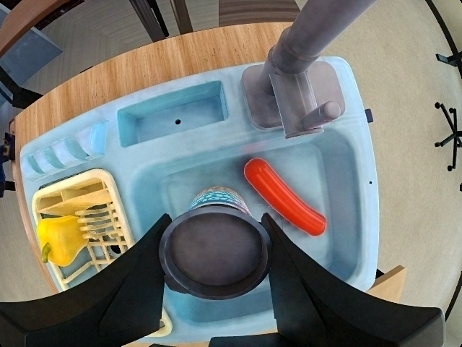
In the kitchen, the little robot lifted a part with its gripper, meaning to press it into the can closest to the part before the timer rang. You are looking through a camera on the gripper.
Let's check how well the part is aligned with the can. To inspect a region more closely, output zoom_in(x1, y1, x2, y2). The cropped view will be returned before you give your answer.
zoom_in(110, 140, 300, 330)
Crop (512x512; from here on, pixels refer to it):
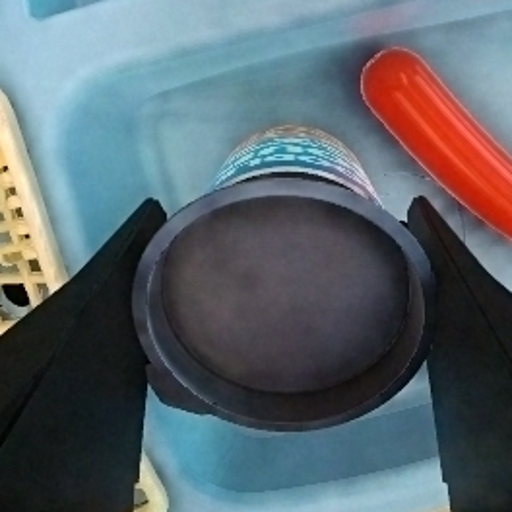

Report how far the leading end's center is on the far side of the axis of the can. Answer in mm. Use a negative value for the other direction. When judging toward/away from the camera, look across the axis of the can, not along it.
-3.3

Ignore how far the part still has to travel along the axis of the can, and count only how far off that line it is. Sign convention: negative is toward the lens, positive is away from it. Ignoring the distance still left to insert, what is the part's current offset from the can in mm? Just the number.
-3.3

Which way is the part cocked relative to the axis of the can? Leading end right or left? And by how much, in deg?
0°

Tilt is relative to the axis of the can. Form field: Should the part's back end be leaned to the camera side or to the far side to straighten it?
The back end should be leaned 7° to the camera side.

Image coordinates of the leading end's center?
(285, 297)

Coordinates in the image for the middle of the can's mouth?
(289, 282)

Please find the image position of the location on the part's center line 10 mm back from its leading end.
(284, 321)

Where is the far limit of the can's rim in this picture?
(285, 377)

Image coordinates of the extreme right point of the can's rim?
(403, 284)

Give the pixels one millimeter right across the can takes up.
3.8

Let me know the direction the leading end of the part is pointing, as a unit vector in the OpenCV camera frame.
[-0.04, -0.18, 0.98]

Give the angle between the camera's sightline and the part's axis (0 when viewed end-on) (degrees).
32

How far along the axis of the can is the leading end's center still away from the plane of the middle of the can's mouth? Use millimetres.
16.1 mm

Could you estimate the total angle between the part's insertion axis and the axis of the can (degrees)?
7
